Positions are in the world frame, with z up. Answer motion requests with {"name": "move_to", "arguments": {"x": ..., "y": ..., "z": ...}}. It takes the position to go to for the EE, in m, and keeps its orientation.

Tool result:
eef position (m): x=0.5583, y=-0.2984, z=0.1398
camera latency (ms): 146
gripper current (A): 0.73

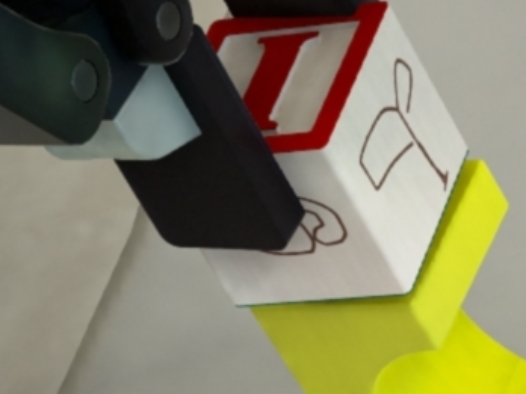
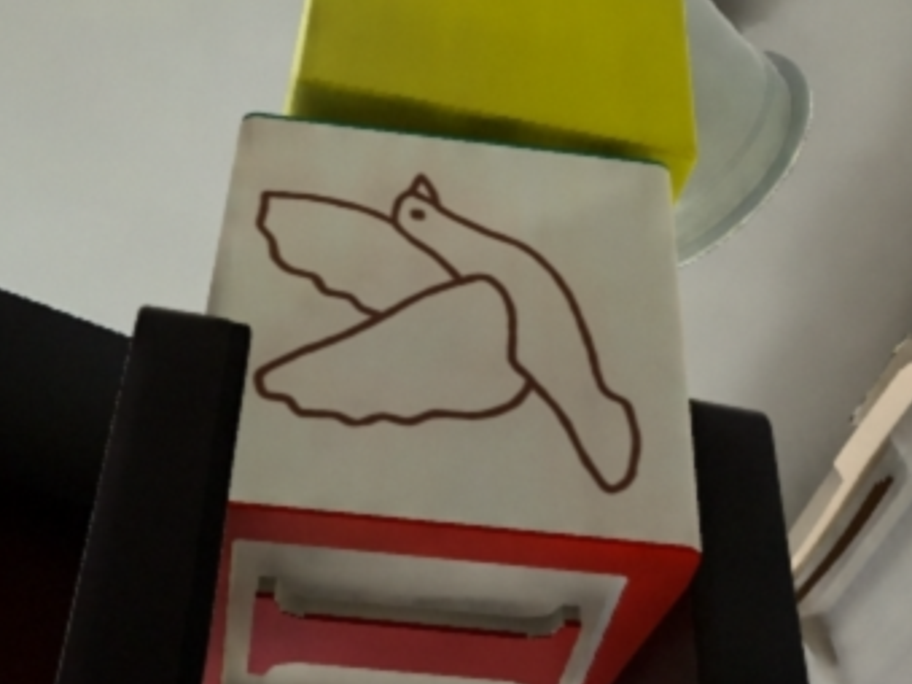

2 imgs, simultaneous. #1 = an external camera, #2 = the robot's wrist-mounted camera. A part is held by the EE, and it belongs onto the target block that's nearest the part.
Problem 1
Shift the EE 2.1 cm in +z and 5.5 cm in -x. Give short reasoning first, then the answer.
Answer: Now at x=0.5583, y=-0.2984, z=0.1398
Move by x=-0.0550, y=0.0000, z=0.0210
x: 0.5583 - 0.0550 = 0.5033
y: -0.2984 + 0.0000 = -0.2984
z: 0.1398 + 0.0210 = 0.1608
Answer: {"name": "move_to", "arguments": {"x": 0.5033, "y": -0.2984, "z": 0.1608}}
